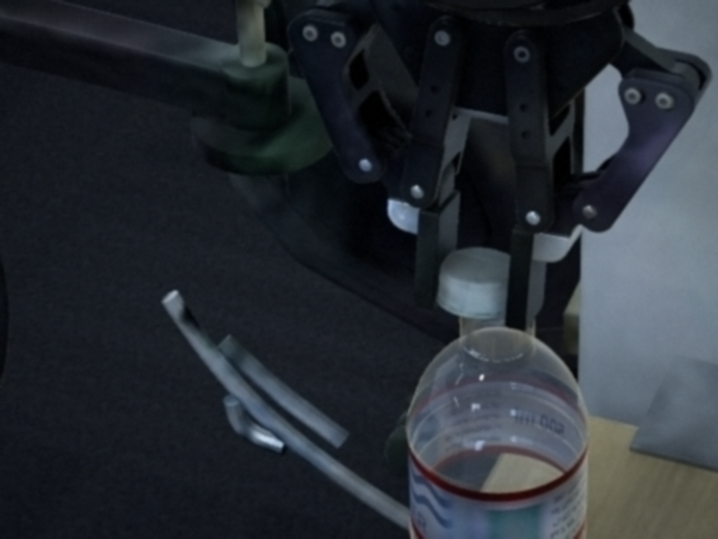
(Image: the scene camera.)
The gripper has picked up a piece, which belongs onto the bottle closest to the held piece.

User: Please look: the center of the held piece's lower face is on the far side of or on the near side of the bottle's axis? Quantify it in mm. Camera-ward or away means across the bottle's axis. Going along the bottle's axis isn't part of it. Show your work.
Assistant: Bottom at (478, 297), bottle at (497, 317)
Gap along the axis ≈ 10.0 mm
Pushed straight on, it lands at (478, 320)
Its miss has a component of 3.3 px to the near side
Scale that way ≈ 1.86 px/mm
Offset = 3.3 / 1.86 = 1.8 mm
Final answer: 1.8 mm to the near side
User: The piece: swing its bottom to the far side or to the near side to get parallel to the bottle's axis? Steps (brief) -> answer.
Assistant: If it were straight, the piece would be seen about 52° from end-on
It's seen about 61° from end-on
Its top leans 61 - 52 = 9° to the far side, so its bottom points to the near side
Final answer: Far side
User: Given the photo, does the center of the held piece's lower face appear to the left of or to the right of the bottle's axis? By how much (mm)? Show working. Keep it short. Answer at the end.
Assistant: Bottom at (478, 297), bottle at (497, 317)
Gap along the axis ≈ 10.0 mm
Pushed straight on, it lands at (478, 320)
Its miss has a component of 18.1 px left
Scale that way ≈ 2.97 px/mm
Offset = 18.1 / 2.97 = 6.1 mm
Final answer: 6.1 mm left
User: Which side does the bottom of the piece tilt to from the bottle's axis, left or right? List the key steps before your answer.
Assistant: Bottom at (478, 297)
10 mm back along its center line: (480, 271)
If it were straight, that would be at (478, 273)
The difference has a component of 1.8 px right
At about 3.01 px/mm, that's 1.8 / 3.01 = 0.6 mm
Its top leans asin(0.6 / 10) = 3° that way, so its bottom points left
Final answer: Left
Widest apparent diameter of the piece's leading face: 87 px
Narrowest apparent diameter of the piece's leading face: 42 px
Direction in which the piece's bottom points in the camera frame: [-0.03, 0.88, 0.48]
